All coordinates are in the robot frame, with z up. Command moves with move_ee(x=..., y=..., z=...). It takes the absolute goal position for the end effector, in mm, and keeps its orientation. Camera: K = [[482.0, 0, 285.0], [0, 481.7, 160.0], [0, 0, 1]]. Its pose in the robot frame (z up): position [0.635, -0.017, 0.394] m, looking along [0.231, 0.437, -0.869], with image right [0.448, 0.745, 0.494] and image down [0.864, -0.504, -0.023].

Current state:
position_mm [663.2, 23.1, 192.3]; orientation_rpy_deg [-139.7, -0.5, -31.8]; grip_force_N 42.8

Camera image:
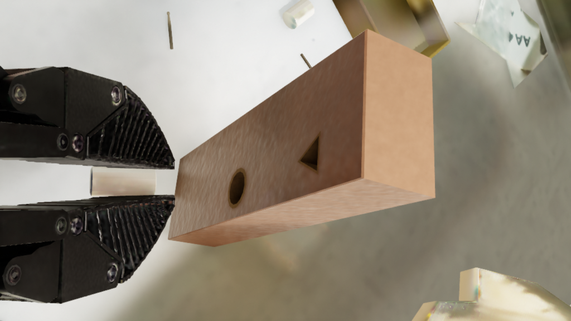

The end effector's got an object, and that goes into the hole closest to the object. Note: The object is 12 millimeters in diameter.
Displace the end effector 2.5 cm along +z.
move_ee(x=663.2, y=23.1, z=217.3)
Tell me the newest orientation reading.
[-139.7, -0.5, -31.8]
